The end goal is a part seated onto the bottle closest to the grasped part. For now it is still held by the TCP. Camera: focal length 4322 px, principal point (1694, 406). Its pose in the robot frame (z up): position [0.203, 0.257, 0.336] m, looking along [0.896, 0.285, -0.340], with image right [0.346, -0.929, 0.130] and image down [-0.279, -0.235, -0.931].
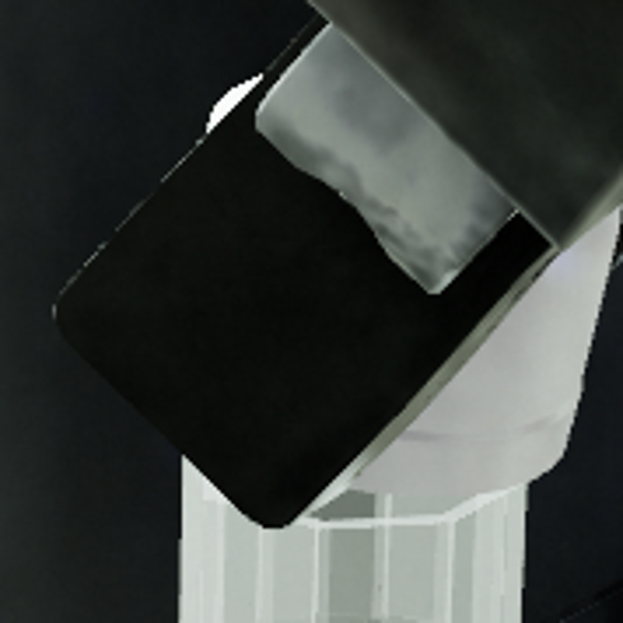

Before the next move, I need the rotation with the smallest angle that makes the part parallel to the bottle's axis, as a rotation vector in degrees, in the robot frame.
[-12, -2, 0]

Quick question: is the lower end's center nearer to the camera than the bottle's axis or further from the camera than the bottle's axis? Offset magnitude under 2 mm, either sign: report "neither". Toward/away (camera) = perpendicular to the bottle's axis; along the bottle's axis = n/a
neither

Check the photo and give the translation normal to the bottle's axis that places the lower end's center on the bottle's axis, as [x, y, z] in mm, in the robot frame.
[0.0, 0.4, 0.0]

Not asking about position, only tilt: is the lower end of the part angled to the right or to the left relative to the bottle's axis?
left

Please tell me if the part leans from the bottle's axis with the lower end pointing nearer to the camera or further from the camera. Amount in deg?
further, 5.4°

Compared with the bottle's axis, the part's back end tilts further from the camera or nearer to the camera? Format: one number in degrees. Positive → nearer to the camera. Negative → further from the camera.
+5.4

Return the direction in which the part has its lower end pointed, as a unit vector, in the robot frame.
[-0.03, 0.20, -0.98]

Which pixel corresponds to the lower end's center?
(361, 397)

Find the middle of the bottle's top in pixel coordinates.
(355, 465)

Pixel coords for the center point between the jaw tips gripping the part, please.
(301, 337)

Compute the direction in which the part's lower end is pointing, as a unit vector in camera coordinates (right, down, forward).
[-0.33, 0.87, 0.36]

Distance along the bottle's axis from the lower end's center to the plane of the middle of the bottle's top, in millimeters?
5.4 mm

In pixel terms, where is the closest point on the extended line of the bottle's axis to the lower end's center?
(357, 395)

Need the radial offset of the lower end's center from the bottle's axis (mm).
0.4 mm
